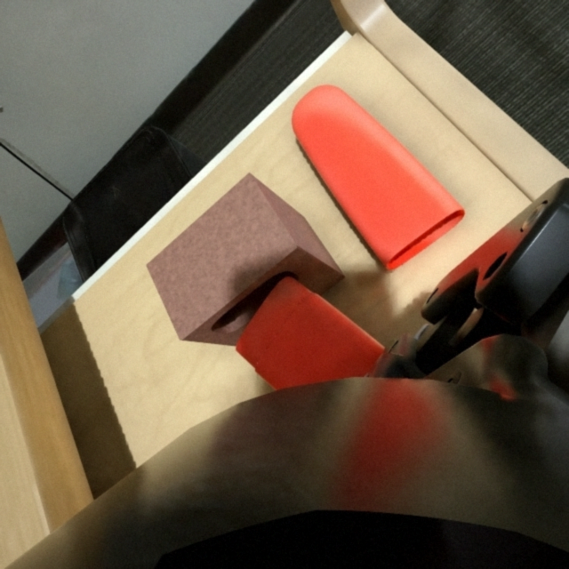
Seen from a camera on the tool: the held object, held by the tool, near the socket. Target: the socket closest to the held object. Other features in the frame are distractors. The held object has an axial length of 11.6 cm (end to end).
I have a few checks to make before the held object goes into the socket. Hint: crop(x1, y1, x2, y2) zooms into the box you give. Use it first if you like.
crop(130, 240, 390, 500)
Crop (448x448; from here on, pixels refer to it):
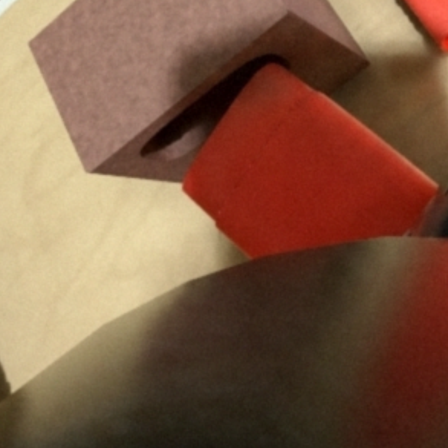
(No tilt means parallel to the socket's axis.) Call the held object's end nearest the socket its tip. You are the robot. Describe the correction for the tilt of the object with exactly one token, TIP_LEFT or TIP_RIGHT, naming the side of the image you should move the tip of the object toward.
TIP_RIGHT
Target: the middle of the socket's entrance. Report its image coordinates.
(215, 110)
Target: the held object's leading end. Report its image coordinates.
(232, 128)
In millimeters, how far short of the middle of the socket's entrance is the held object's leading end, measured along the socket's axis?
6.8 mm
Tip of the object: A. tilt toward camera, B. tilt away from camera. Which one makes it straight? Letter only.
A
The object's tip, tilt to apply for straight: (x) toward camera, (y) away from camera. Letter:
x
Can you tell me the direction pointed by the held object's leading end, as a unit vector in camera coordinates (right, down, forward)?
[-0.72, -0.56, 0.41]
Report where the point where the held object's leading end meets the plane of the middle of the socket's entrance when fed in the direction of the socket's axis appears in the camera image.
(220, 107)
